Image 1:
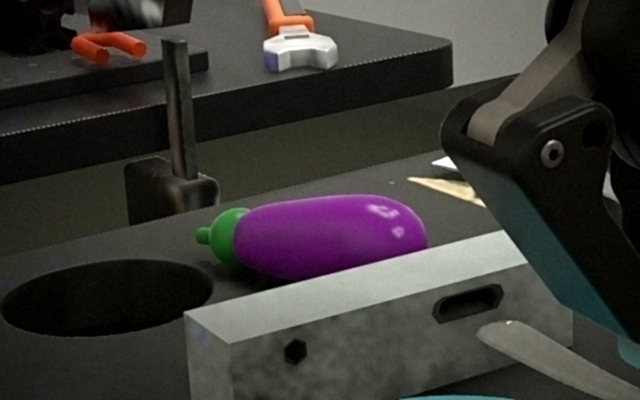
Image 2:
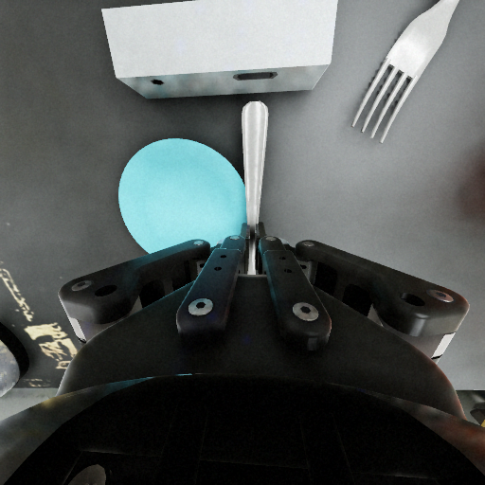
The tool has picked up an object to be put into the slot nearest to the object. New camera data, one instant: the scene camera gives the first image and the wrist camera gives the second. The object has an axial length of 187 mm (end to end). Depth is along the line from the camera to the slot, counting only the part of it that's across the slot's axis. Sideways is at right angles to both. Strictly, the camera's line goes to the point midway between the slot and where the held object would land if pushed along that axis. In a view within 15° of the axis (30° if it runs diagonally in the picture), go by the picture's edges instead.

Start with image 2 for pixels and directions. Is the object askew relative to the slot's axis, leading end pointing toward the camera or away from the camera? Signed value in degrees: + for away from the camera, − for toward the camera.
-1
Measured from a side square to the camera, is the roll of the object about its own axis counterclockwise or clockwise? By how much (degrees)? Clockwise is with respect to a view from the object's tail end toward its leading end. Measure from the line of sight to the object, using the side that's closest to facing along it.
0 degrees
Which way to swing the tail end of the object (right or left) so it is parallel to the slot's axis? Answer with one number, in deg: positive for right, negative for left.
1
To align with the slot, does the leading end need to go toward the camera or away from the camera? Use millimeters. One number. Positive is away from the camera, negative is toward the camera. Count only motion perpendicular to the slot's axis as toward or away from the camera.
-3.3
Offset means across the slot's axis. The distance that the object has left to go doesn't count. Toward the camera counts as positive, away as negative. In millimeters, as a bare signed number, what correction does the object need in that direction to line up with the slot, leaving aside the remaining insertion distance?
3.3
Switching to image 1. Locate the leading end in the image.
(491, 325)
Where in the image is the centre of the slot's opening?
(468, 303)
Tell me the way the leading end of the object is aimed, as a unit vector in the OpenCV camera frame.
[-0.48, -0.26, 0.84]
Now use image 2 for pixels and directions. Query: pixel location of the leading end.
(255, 101)
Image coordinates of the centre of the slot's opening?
(255, 76)
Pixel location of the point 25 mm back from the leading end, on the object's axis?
(254, 148)
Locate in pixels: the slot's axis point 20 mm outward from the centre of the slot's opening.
(255, 118)
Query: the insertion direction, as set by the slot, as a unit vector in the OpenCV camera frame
[-0.02, -0.94, -0.35]
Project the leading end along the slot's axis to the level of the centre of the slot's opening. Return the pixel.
(255, 78)
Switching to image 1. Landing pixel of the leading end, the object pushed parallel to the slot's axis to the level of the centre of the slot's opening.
(468, 314)
